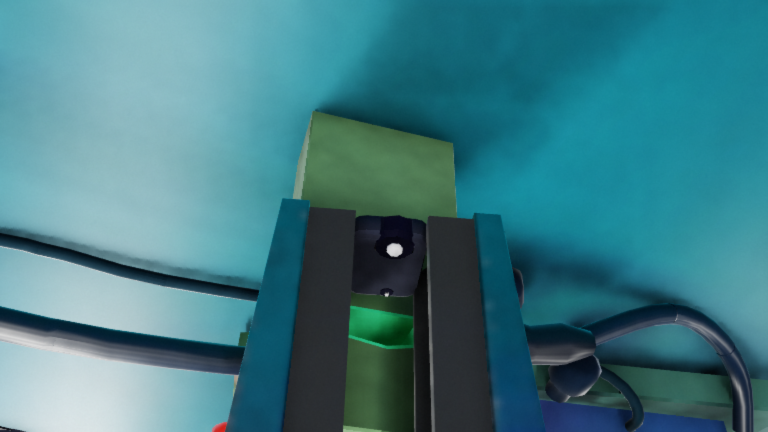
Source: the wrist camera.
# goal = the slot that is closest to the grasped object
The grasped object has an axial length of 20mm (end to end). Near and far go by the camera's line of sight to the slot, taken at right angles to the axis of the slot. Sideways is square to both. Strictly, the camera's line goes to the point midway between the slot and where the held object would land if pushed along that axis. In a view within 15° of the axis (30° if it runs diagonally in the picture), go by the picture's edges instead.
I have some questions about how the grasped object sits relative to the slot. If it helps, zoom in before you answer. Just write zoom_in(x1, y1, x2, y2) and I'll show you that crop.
zoom_in(280, 200, 460, 380)
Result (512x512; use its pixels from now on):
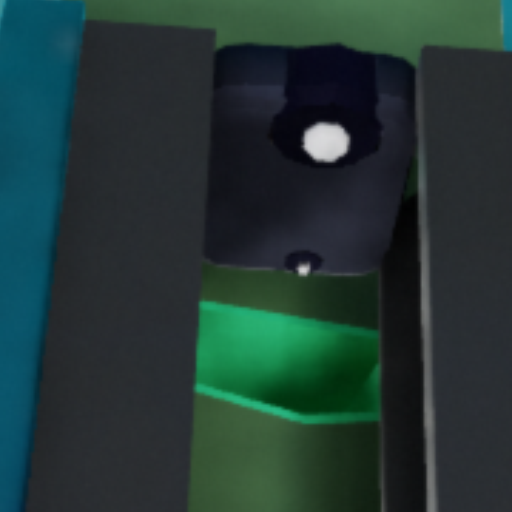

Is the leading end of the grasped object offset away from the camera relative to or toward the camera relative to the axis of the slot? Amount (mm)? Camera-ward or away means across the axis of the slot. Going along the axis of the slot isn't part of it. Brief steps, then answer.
Leading end at x=286, y=253, slot at x=286, y=366
Gap along the axis ≈ 5.4 mm
Pushed straight in, it lands at x=263, y=294
Its miss has a component of 50.5 px away from the camera
Scale that way ≈ 12.73 px/mm
Offset = 50.5 / 12.73 = 4.0 mm
So: 4.0 mm away

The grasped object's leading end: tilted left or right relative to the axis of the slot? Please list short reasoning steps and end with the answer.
Leading end at x=286, y=253
10 mm back along its center line: x=301, y=163
If it were straight, that would be at x=332, y=170
The difference has a component of 29.8 px left
At about 16.41 px/mm, that's 29.8 / 16.41 = 1.8 mm
Its back end leans asin(1.8 / 10) = 10° that way, so its leading end points right
So: right

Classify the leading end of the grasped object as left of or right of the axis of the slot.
left

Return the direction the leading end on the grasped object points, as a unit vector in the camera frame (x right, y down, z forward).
[-0.10, 0.63, 0.77]
